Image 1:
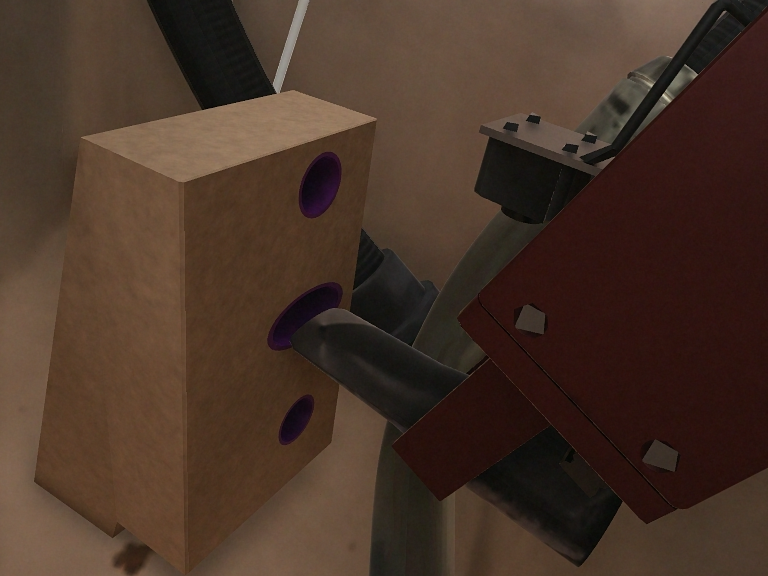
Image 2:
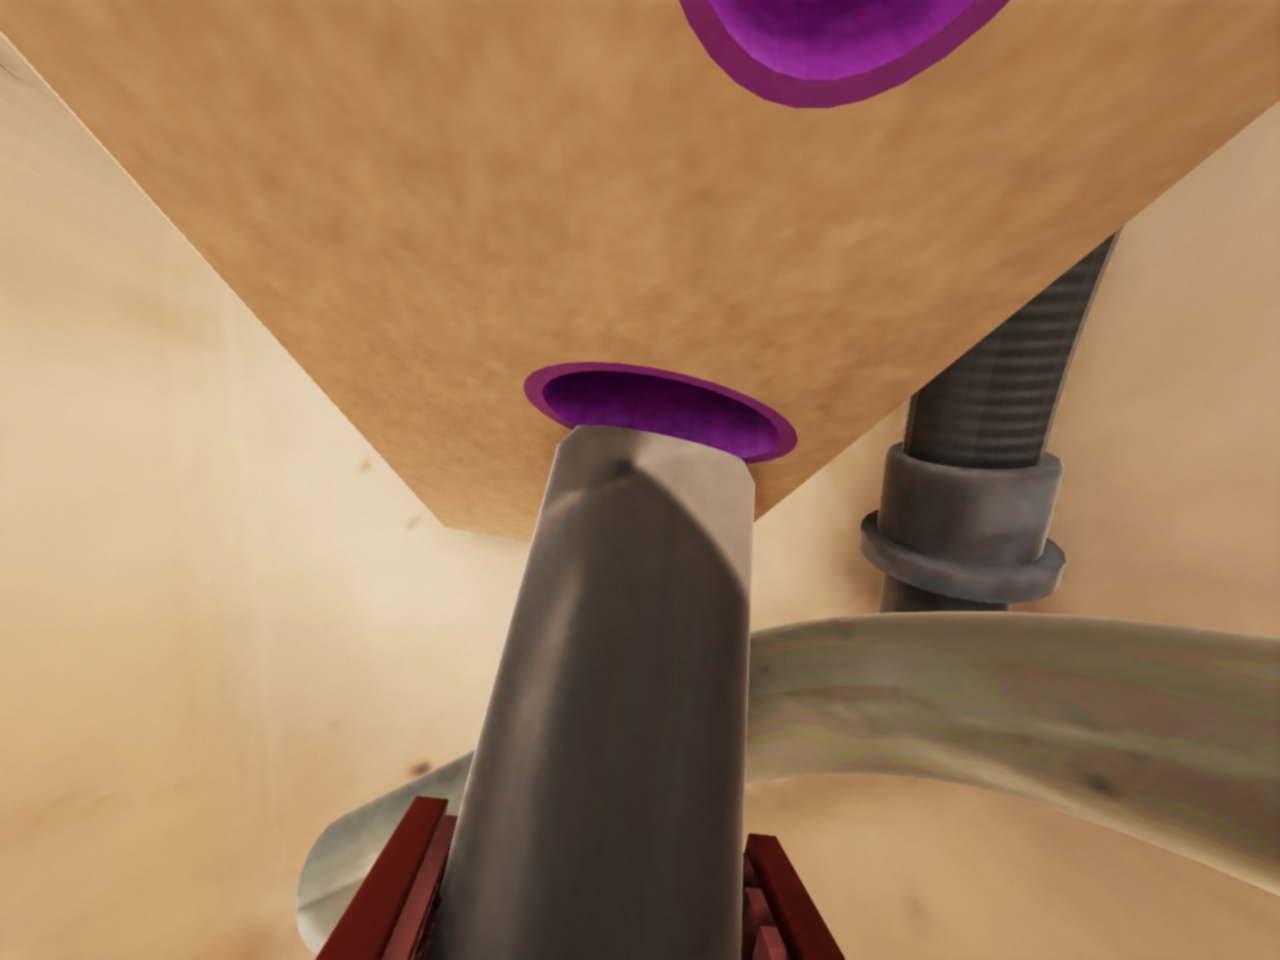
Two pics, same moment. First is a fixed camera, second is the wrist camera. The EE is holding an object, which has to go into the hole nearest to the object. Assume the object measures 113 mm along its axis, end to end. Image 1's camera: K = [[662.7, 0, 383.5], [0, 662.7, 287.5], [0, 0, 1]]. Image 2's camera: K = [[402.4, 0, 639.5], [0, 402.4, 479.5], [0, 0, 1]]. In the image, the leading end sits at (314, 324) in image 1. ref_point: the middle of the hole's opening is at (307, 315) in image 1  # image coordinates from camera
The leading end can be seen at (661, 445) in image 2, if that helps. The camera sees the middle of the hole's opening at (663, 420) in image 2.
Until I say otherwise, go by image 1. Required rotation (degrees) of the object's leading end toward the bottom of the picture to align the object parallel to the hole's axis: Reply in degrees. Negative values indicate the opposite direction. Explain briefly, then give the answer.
Leading end at (314, 324)
50 mm back along its center line: (430, 401)
If it were straight, that would be at (435, 387)
The difference has a component of 14.8 px toward the bottom of the picture
At about 3.07 px/mm, that's 14.8 / 3.07 = 4.8 mm
Its tail end leans asin(4.8 / 50) = 6° that way, so its leading end points toward the top of the picture
=> +6
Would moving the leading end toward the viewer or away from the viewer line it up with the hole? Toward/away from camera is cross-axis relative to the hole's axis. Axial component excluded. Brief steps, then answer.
Image 1: leading end at (314, 324), hole at (307, 315)
Image 2: leading end at (661, 445), hole at (663, 420)
Let g be the gap along the axis, d the offset away from image 1's camera, and s the offset downward in image 1
s ≈ 1.8 mm
In image 1 it looks 3.5 mm out along the axis: 0.88 g + 0.48 d = 3.5
In image 2 it looks 0.3 mm across the axis (right is positive): 0.68 d - 0.73 s = 0.3
Solving: g = 2.7 mm, d = 2.4 mm
=> Toward
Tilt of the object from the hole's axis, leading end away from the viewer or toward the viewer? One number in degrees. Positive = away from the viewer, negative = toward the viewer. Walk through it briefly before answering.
Leading end at (314, 324)
50 mm back along its center line: (430, 401)
If it were straight, that would be at (435, 387)
The difference has a component of 3.4 px away from the viewer
At about 0.85 px/mm, that's 3.4 / 0.85 = 4.0 mm
Its tail end leans asin(4.0 / 50) = 5° that way, so its leading end points toward the viewer
=> -5
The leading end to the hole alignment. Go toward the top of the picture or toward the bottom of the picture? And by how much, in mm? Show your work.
Leading end at (314, 324), hole at (307, 315)
Gap along the axis ≈ 2.7 mm
Pushed straight in, it lands at (308, 321)
Its miss has a component of 5.1 px toward the bottom of the picture
Scale that way ≈ 2.82 px/mm
Offset = 5.1 / 2.82 = 1.8 mm
=> Up, 1.8 mm
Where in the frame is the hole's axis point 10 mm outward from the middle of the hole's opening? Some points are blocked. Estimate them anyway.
(330, 326)
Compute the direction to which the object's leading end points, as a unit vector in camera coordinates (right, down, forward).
[-0.81, -0.49, 0.33]
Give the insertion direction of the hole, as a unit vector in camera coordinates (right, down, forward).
[-0.83, -0.38, 0.40]
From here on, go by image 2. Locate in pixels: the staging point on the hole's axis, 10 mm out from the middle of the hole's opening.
(655, 478)
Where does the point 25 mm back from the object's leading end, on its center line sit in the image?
(636, 611)
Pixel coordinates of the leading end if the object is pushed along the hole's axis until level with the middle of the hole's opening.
(663, 431)
